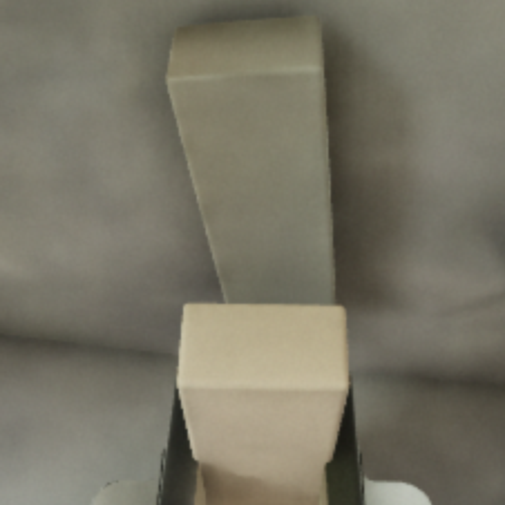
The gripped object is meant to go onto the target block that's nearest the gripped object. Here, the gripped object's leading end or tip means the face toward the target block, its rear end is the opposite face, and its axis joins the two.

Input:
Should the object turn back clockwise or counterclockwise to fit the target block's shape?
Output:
counterclockwise
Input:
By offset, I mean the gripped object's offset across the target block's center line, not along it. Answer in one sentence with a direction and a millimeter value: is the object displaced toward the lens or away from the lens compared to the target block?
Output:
It is displaced 22.1 mm away from the lens.
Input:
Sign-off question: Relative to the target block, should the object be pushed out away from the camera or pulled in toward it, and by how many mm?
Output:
In toward the camera, 22.1 mm
